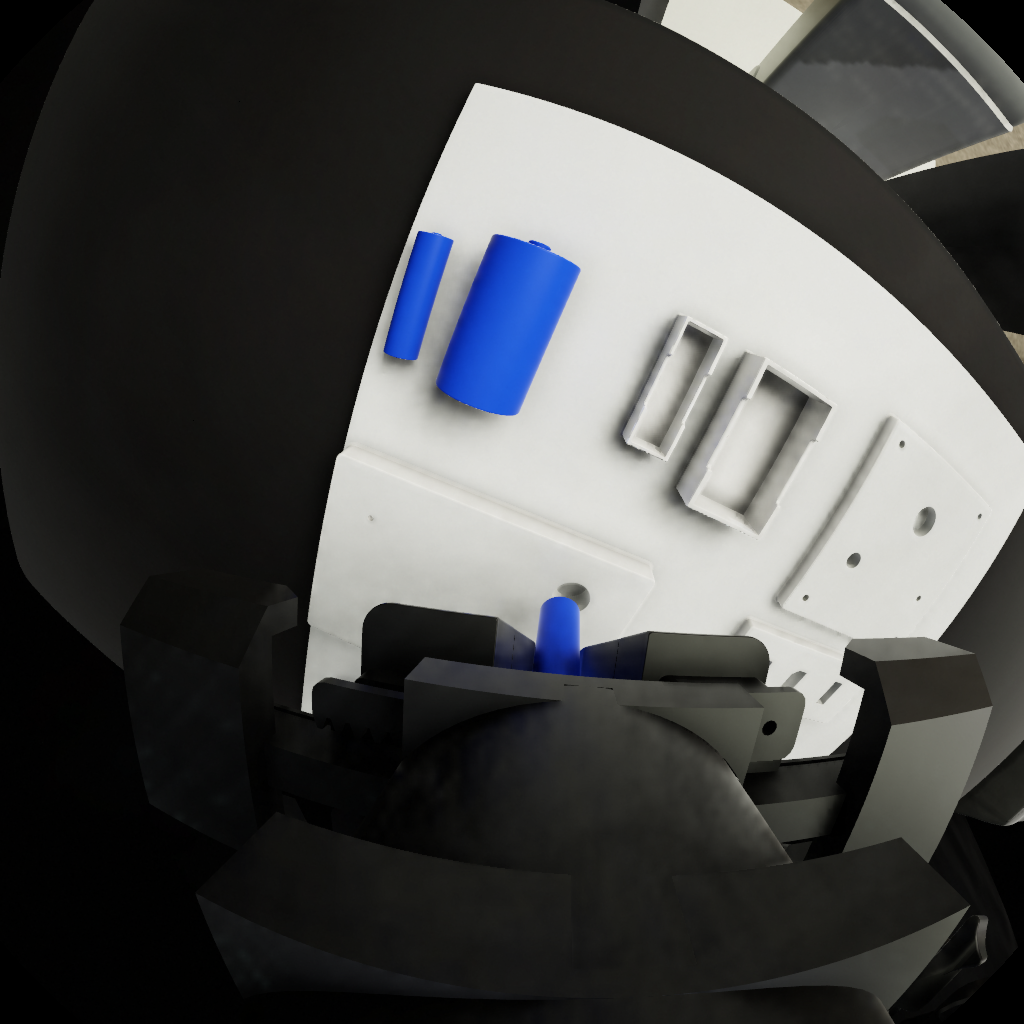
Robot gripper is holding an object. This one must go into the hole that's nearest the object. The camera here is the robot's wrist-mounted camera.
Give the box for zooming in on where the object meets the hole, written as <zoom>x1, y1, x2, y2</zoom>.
<zoom>460, 500, 640, 680</zoom>
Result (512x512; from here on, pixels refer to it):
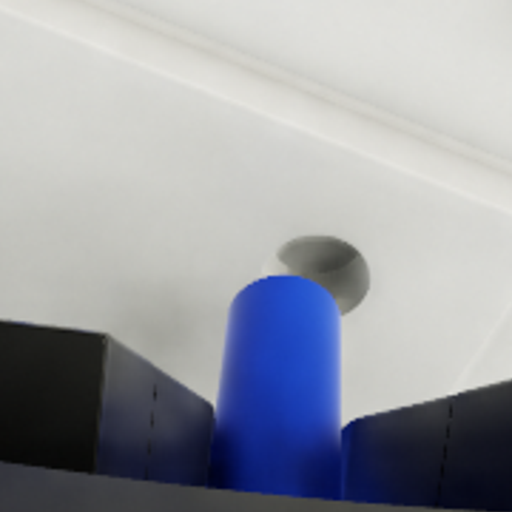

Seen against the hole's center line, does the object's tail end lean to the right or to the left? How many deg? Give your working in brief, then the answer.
Leading end at [283, 320]
30 mm back along its center line: [275, 459]
If it were straight, that would be at [278, 467]
The difference has a component of 3.2 px to the left
At about 8.2 px/mm, that's 3.2 / 8.2 = 0.4 mm
Its tail end leans asin(0.4 / 30) = 1° that way, so its leading end points to the right
Answer: 1° left

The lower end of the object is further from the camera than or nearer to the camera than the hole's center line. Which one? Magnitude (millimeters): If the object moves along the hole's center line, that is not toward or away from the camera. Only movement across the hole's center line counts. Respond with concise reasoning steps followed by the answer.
Leading end at [283, 320], hole at [316, 280]
Gap along the axis ≈ 21.8 mm
Pushed straight in, it lands at [286, 234]
Its miss has a component of 45.2 px nearer to the camera
Scale that way ≈ 5.24 px/mm
Offset = 45.2 / 5.24 = 8.6 mm
Answer: 8.6 mm nearer

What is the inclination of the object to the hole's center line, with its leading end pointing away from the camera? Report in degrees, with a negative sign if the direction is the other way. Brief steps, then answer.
If it were straight, the object would be seen about 37° from end-on
It's seen about 35° from end-on
Its tail end leans 37 - 35 = 2° nearer to the camera, so its leading end points further from the camera
Answer: 2

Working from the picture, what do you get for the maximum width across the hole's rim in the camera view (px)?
106

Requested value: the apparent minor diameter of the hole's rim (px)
85

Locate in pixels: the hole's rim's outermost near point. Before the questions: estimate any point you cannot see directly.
[317, 235]

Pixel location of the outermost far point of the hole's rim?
[315, 322]

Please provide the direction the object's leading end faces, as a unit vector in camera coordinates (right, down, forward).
[0.12, -0.38, 0.92]

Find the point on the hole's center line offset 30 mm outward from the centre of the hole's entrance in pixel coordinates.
[316, 404]

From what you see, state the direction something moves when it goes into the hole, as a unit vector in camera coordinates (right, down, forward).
[0.11, -0.42, 0.90]

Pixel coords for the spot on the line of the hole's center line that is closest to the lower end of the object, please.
[316, 367]
